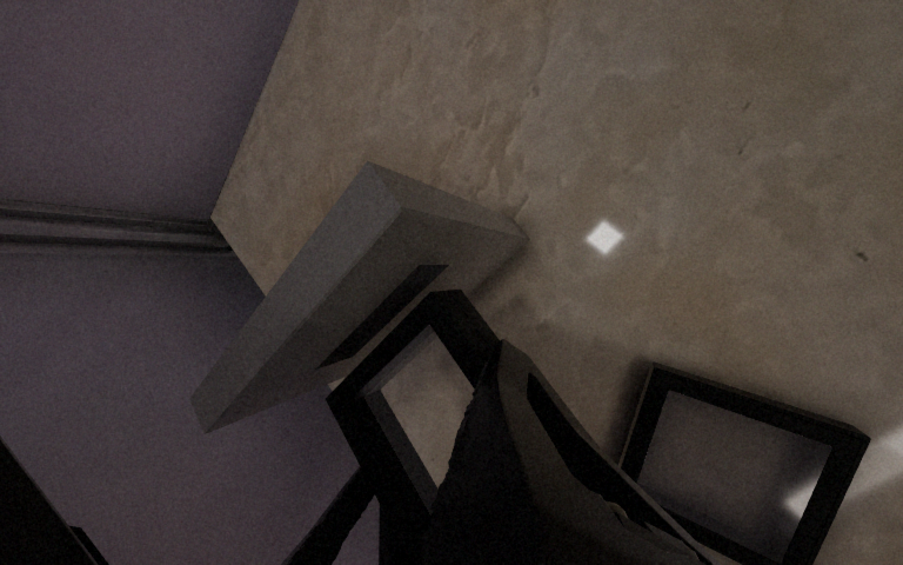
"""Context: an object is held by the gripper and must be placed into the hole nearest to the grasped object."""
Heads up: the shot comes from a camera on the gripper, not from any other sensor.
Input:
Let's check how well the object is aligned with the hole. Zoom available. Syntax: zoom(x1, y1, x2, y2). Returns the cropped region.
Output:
zoom(220, 180, 510, 470)
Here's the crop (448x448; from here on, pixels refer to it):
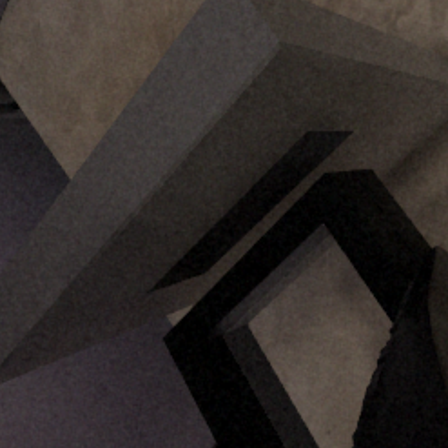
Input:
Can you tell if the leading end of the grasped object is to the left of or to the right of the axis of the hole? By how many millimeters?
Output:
2 mm left
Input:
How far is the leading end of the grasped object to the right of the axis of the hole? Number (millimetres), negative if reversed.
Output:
-2
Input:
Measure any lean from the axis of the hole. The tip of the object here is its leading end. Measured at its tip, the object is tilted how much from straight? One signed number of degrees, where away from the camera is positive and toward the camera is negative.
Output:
+3°
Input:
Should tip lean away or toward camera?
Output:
toward
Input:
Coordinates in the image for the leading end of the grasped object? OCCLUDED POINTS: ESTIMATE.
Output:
[263, 255]
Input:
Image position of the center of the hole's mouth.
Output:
[247, 214]
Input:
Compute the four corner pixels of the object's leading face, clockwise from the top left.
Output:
[324, 170], [372, 167], [219, 315], [160, 338]
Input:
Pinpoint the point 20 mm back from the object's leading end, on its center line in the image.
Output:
[304, 321]
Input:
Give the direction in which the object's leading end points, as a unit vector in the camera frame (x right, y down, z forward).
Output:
[-0.57, -0.76, 0.31]
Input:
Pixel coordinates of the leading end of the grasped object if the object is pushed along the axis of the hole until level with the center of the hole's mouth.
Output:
[238, 216]
